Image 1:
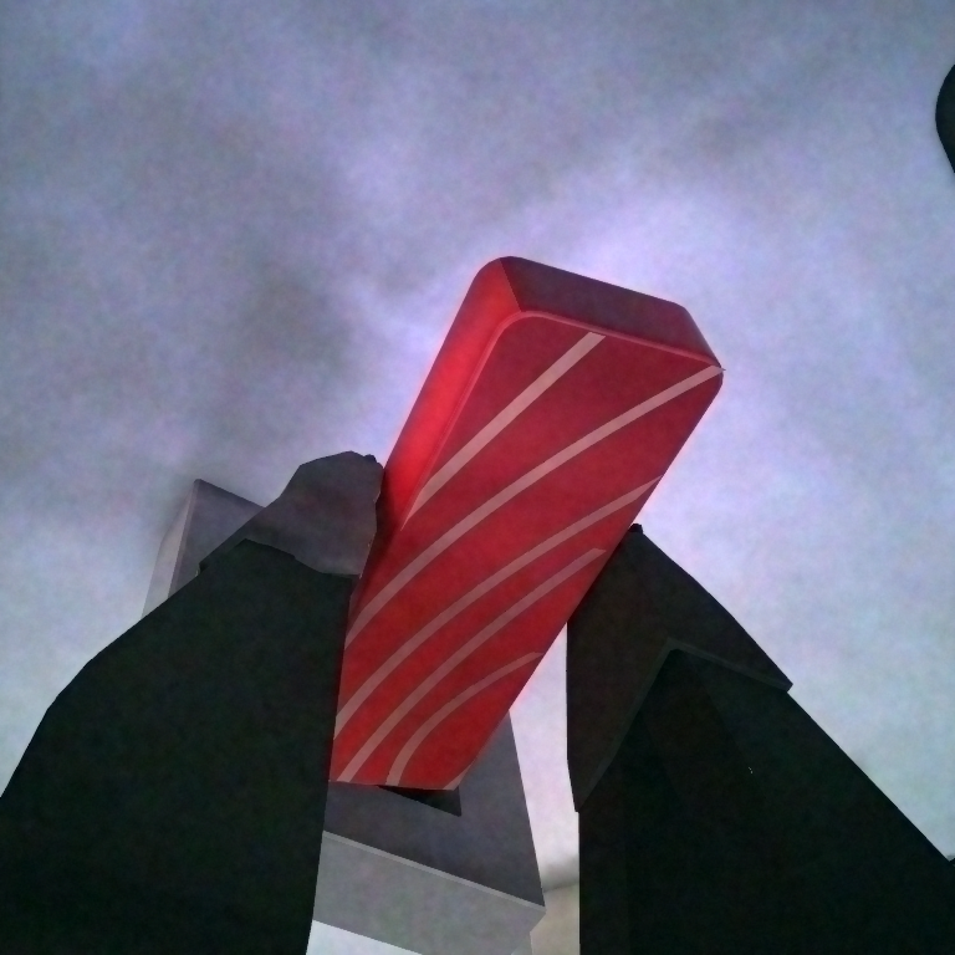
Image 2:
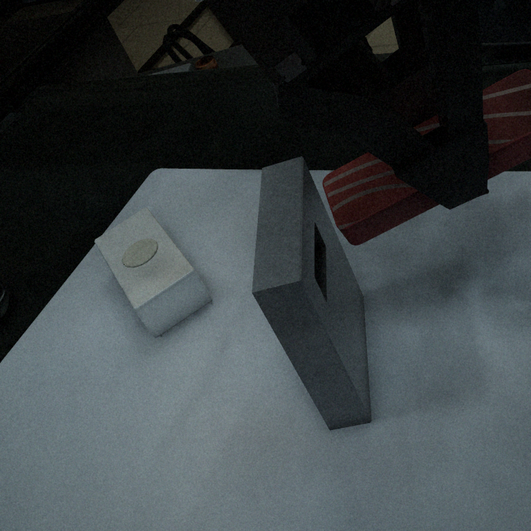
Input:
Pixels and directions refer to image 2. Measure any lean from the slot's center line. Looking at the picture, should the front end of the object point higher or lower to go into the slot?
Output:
higher

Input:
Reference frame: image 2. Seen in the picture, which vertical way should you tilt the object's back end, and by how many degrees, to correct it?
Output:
Down, 12.5°

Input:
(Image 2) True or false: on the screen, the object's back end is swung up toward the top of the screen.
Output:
True

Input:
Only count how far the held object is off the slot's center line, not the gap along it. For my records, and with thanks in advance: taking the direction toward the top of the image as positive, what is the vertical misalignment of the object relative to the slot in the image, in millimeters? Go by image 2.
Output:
+14.3 mm

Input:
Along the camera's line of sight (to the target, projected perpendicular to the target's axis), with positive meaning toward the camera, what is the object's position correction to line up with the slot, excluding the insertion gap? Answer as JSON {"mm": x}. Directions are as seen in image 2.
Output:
{"mm": -1.4}
